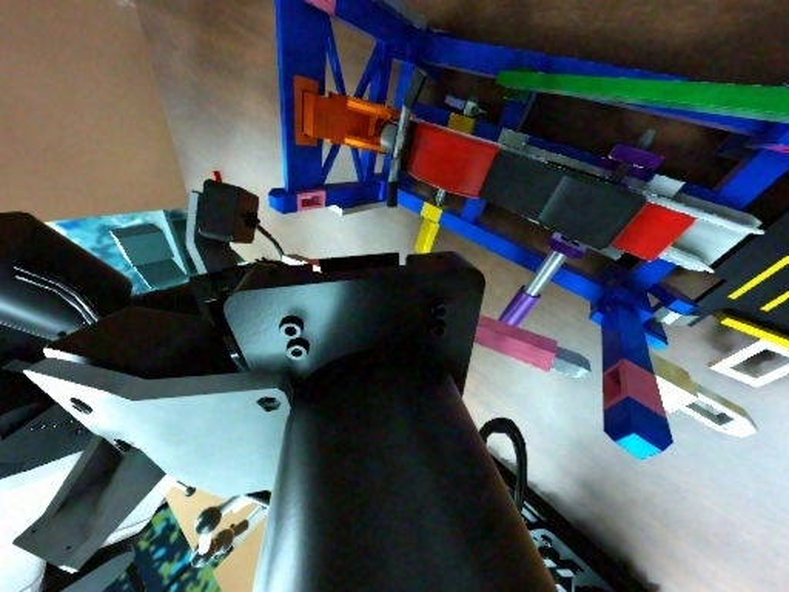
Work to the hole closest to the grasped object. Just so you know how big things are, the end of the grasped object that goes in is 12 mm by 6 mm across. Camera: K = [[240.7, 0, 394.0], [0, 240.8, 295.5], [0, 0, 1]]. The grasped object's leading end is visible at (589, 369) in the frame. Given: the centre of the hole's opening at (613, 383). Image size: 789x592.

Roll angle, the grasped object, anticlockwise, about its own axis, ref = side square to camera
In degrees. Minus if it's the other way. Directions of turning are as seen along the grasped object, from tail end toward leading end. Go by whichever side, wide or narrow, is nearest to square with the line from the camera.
-26
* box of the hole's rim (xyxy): [607, 366, 621, 401]
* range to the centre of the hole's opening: 13.5 cm
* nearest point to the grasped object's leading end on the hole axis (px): (591, 370)
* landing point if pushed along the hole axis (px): (610, 382)
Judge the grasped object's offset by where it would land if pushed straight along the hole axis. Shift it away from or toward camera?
Toward
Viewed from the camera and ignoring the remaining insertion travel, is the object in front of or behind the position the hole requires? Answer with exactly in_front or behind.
behind
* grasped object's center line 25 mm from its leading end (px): (525, 345)
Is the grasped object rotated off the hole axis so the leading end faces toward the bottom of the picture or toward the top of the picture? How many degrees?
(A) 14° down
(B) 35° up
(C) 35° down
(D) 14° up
D
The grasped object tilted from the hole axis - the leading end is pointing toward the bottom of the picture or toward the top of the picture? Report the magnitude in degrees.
up, 14°
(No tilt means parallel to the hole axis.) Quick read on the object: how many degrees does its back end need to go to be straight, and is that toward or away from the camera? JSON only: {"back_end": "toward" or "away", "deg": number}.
{"back_end": "toward", "deg": 6}
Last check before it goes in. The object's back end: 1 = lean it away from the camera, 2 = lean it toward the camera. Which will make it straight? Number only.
2
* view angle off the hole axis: 68°
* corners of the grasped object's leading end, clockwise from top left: (590, 359), (592, 371), (587, 380), (586, 367)
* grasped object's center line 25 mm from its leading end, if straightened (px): (531, 334)
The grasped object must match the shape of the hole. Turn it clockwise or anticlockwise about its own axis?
clockwise
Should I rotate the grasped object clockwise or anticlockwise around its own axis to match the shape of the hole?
clockwise
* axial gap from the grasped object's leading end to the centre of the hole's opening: 8.3 mm
